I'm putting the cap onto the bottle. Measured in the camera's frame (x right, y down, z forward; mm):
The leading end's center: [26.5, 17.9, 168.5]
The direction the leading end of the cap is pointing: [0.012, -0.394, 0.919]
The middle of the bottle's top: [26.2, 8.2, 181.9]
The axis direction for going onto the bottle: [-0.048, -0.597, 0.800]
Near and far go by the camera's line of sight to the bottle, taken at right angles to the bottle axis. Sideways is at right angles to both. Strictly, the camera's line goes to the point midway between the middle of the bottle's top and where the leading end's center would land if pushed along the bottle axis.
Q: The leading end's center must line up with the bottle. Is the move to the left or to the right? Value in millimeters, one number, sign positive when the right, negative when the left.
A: 0
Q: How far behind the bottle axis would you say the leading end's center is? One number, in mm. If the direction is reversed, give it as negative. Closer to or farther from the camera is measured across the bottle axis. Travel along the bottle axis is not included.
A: 0
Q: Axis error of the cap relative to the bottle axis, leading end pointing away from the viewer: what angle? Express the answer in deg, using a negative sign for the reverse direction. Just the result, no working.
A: 14
